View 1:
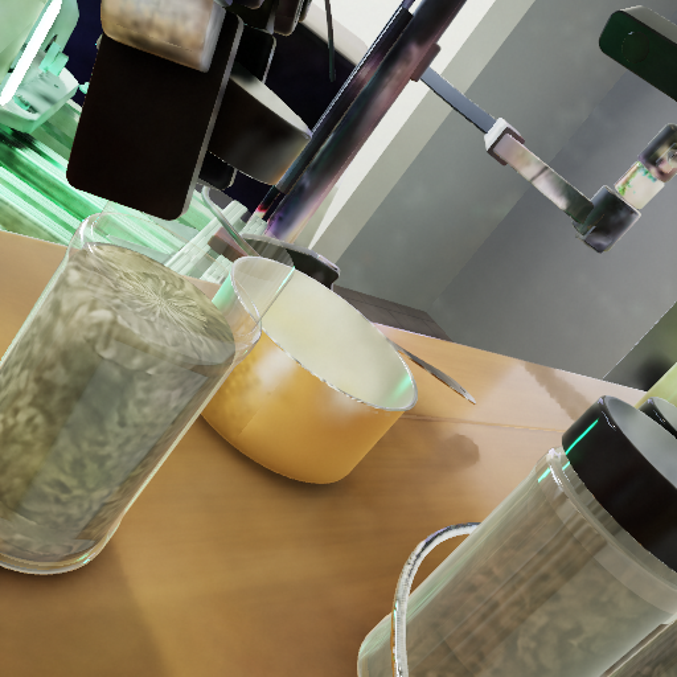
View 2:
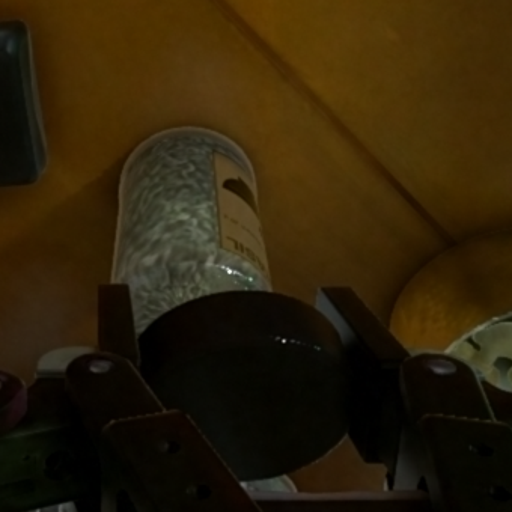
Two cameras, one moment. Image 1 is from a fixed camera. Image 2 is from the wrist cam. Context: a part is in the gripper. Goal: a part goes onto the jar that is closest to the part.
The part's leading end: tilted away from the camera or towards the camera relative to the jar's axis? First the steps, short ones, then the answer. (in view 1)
Leading end at [190, 114]
10 mm back along its center line: [219, 75]
If it were straight, that would be at [216, 73]
The difference has a component of 0.7 px away from the camera
At about 0.87 px/mm, that's 0.7 / 0.87 = 0.8 mm
Its tail end leans asin(0.8 / 10) = 5° that way, so its leading end points towards the camera
So: Towards

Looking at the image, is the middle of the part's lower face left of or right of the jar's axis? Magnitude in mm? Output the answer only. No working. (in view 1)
15.6 mm left

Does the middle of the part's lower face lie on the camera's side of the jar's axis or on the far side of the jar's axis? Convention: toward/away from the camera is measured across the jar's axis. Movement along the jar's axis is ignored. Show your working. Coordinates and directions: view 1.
View 1: leading end at [190, 114], jar at [178, 273]
View 2: leading end at [233, 368], jar at [190, 335]
Let g be the gap along the axis, d the offset away from view 1's camera, and s the offset to the right in view 1
s ≈ -15.6 mm
In view 1 it looks 28.5 mm out along the axis: 0.92 g + 0.38 d + 0.02 s = 28.5
In view 2 it looks 8.8 mm across the axis (right is positive): 1.0 d + 0.02 s = 8.8
Solving: g = 27.6 mm, d = 9.1 mm
So: Far side

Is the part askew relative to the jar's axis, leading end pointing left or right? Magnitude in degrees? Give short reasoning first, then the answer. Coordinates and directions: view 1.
Leading end at [190, 114]
10 mm back along its center line: [219, 75]
If it were straight, that would be at [216, 73]
The difference has a component of 3.3 px right
At about 5.15 px/mm, that's 3.3 / 5.15 = 0.6 mm
Its tail end leans asin(0.6 / 10) = 3° that way, so its leading end points left
So: 3° left
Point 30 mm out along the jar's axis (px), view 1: [256, 158]
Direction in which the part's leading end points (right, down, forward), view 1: [-0.63, 0.73, 0.25]
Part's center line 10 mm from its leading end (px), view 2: [241, 406]
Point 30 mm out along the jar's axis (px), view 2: [193, 428]
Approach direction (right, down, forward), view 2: [0.09, -0.56, 0.82]
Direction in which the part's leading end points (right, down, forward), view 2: [0.01, -0.61, 0.79]
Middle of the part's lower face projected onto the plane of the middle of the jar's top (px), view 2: [226, 285]
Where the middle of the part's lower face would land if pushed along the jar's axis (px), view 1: [124, 219]

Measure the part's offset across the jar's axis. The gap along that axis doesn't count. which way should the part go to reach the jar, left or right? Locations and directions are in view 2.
left

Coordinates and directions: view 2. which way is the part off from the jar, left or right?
right

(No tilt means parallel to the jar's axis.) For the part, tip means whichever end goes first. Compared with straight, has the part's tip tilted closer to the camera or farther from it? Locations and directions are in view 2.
Closer to the camera.

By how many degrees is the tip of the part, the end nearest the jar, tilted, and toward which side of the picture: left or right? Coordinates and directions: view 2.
4° to the left

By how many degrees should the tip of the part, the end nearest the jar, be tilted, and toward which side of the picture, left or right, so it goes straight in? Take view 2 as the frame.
4° to the right

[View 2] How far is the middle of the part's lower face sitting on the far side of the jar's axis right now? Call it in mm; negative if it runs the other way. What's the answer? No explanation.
-15.4

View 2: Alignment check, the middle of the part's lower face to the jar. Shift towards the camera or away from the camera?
Away
